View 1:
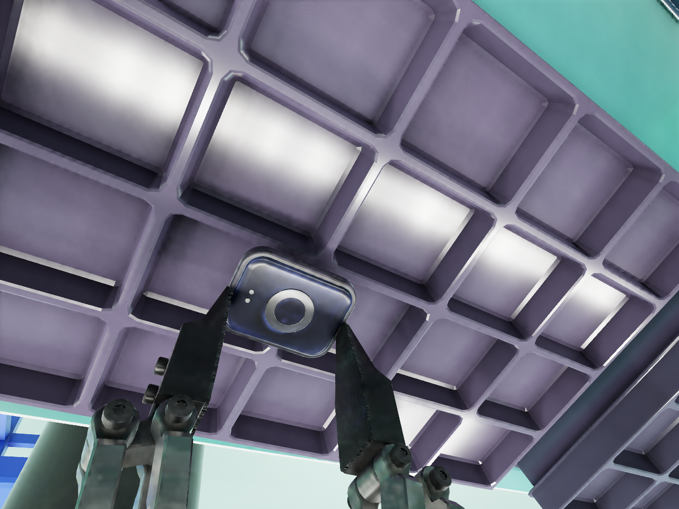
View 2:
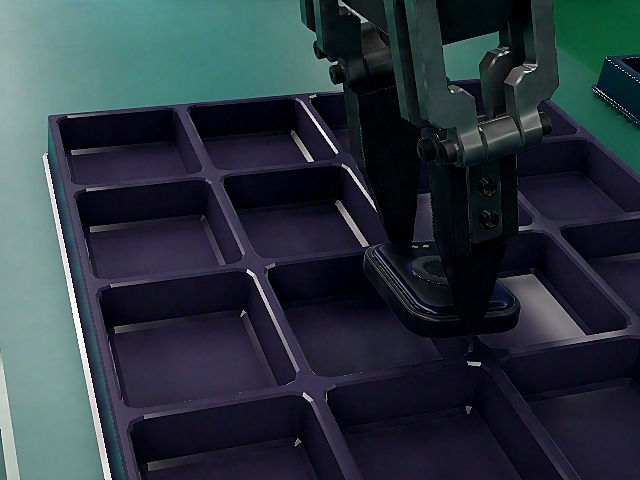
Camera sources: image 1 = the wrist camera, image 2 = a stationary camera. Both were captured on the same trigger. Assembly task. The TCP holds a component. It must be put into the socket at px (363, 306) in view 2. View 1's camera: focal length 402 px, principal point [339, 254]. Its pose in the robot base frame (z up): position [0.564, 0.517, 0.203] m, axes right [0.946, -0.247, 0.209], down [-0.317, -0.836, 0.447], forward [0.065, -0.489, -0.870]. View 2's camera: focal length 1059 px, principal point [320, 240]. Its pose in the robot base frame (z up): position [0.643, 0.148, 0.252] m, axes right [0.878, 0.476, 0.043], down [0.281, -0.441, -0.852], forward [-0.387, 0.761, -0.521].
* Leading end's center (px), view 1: [288, 299]
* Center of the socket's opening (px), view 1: [222, 291]
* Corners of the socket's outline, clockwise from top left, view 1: [168, 208], [316, 266], [264, 356], [124, 316]
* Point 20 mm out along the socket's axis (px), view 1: [220, 316]
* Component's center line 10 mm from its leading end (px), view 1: [289, 311]
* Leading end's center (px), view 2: [437, 297]
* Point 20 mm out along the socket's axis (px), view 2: [367, 258]
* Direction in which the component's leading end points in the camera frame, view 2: [-0.10, 0.89, 0.44]
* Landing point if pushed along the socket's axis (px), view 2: [432, 339]
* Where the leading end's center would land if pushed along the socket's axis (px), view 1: [284, 280]
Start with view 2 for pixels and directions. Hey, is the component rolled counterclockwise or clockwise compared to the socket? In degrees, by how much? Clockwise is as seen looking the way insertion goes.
Counterclockwise, 1 deg
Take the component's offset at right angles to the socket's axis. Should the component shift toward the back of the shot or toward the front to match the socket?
Toward the back
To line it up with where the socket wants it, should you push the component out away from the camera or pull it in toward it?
Push out
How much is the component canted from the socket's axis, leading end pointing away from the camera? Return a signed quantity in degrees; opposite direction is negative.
-6
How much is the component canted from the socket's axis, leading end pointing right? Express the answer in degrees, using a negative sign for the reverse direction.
-2
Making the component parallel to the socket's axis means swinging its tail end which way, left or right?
Left
